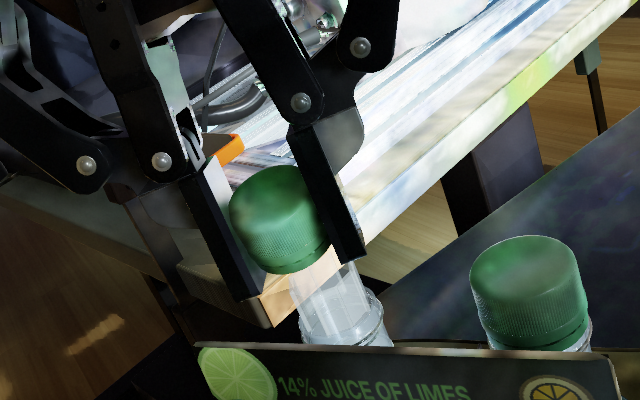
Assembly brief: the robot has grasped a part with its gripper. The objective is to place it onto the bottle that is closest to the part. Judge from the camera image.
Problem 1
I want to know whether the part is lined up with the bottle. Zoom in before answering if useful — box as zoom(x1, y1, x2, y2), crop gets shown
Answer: zoom(220, 160, 420, 360)
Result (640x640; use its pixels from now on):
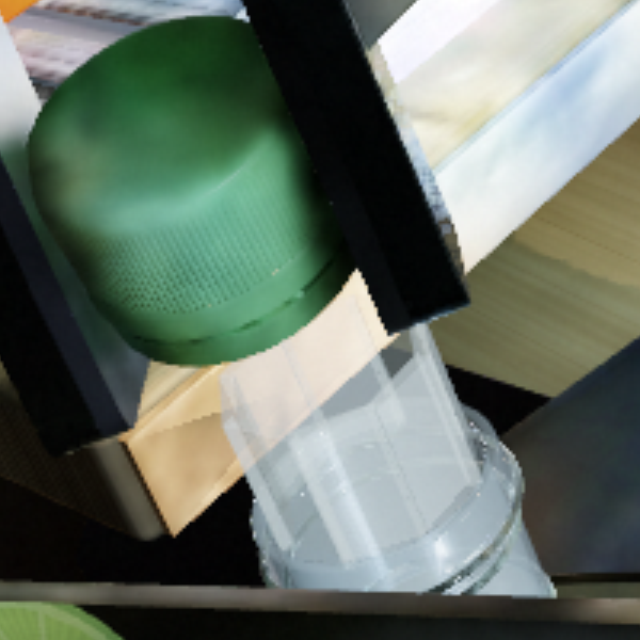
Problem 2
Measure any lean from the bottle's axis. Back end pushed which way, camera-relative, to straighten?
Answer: Away from the camera.
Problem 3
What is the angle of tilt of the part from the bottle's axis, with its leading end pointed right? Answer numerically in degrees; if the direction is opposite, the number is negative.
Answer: 5
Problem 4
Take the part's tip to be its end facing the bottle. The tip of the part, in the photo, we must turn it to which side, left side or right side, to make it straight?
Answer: left
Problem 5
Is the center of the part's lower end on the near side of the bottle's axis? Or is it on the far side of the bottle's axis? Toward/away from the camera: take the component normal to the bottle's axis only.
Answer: Far side
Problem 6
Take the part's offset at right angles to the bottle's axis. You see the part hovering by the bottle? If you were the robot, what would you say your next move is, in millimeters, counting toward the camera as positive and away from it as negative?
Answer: +5.7 mm
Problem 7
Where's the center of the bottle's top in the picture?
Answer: x=322, y=364
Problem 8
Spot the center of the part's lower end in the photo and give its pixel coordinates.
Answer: x=237, y=257
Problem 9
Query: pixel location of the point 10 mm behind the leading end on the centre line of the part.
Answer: x=193, y=181
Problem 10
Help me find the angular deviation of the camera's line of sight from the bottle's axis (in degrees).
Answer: 58
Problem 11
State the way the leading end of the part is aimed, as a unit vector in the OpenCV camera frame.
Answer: [0.35, 0.68, 0.64]
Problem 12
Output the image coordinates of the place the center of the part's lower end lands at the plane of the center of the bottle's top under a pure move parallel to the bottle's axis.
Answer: x=277, y=347
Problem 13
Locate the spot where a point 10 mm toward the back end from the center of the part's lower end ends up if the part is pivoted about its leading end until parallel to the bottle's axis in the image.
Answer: x=195, y=165
